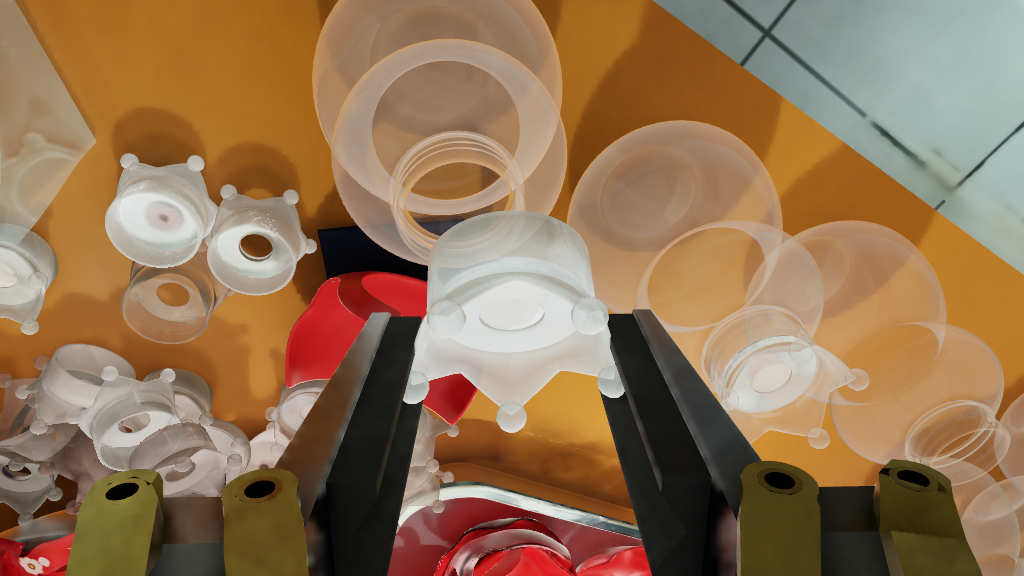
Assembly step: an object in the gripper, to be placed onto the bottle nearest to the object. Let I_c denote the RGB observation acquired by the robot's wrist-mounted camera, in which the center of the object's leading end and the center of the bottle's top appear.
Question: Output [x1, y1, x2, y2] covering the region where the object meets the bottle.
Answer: [270, 0, 730, 460]
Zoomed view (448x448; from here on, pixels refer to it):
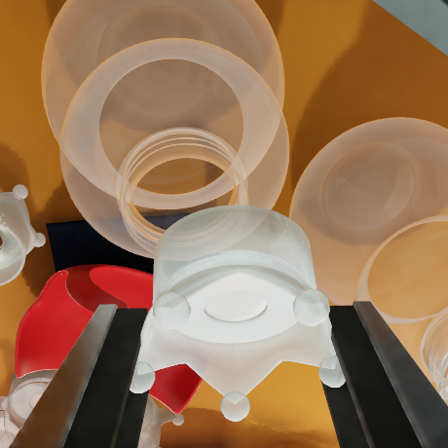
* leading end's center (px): (232, 257)
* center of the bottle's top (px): (186, 210)
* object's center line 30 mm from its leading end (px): (238, 363)
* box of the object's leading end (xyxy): [154, 204, 310, 302]
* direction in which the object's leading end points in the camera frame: [-0.05, -0.80, 0.60]
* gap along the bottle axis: 35.5 mm
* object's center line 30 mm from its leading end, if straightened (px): (251, 333)
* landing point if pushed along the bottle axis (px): (215, 192)

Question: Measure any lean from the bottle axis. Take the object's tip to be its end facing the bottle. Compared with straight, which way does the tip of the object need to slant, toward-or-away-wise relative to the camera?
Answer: Away from the camera

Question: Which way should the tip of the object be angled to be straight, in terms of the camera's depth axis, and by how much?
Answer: Away from the camera, 18.1°

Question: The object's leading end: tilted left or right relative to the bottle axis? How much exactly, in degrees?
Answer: right, 7.7°

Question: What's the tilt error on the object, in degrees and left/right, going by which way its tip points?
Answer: 7.7° right

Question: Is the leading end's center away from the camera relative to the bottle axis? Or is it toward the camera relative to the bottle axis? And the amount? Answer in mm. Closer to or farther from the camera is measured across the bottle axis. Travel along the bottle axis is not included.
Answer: toward, 3.8 mm

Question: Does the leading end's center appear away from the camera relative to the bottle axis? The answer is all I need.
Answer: no
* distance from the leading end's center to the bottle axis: 10.0 mm
